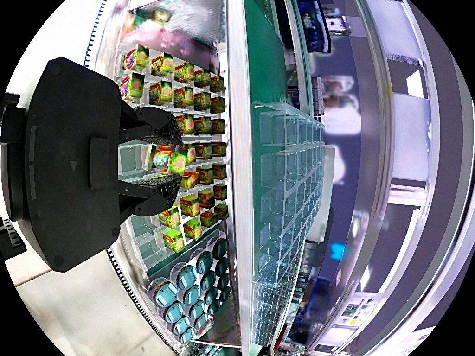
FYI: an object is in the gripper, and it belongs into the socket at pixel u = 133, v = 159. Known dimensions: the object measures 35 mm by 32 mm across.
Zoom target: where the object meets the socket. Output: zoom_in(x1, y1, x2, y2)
zoom_in(80, 110, 180, 210)
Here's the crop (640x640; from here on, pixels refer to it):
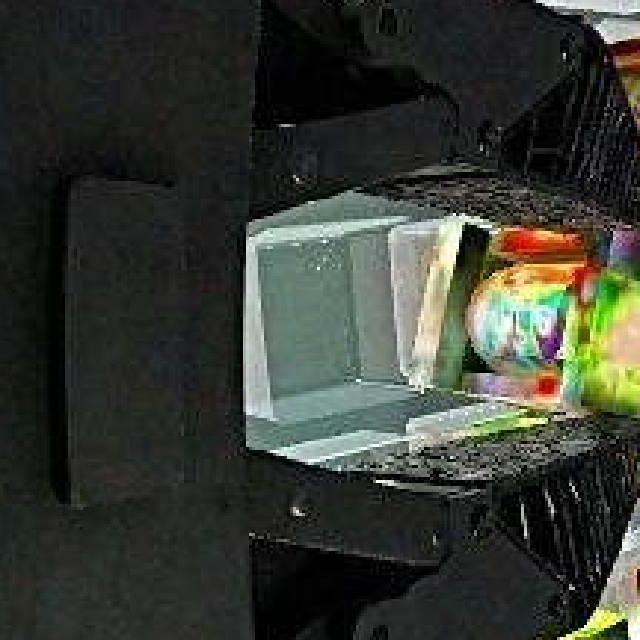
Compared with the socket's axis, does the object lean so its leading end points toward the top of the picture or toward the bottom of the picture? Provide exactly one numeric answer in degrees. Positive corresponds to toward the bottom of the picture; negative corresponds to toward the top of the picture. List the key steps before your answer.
Leading end at (478, 322)
50 mm back along its center line: (630, 326)
If it were straight, that would be at (630, 324)
The difference has a component of 1.2 px toward the bottom of the picture
At about 5.61 px/mm, that's 1.2 / 5.61 = 0.2 mm
Its rear end leans asin(0.2 / 50) = 0° that way
=> 0
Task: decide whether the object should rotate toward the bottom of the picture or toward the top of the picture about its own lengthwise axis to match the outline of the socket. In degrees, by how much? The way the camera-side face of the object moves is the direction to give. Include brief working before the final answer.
Across its leading end, its midline runs from (466, 383) to (491, 262)
Matched to the socket, that would run from (484, 383) to (474, 260)
So it's rolled about 20° toward the top of the picture
=> 20 degrees down
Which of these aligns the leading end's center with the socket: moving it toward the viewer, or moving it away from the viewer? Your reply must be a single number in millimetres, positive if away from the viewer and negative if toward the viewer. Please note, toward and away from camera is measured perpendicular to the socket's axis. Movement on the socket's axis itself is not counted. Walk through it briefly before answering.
Leading end at (478, 322), socket at (345, 317)
Gap along the axis ≈ 20.7 mm
Pushed straight in, it lands at (429, 321)
Its miss has a component of 84.6 px away from the viewer
Scale that way ≈ 3.83 px/mm
Offset = 84.6 / 3.83 = 22.1 mm
=> -22.1
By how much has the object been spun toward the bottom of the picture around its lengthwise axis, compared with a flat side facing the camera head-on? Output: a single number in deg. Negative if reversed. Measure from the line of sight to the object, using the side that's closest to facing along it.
-12
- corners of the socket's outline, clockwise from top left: (254, 231), (416, 215), (431, 395), (274, 429)
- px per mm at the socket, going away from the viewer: 4.0
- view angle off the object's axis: 33 degrees
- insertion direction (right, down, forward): [-0.87, -0.08, 0.48]
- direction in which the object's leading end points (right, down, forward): [-0.88, -0.08, 0.48]
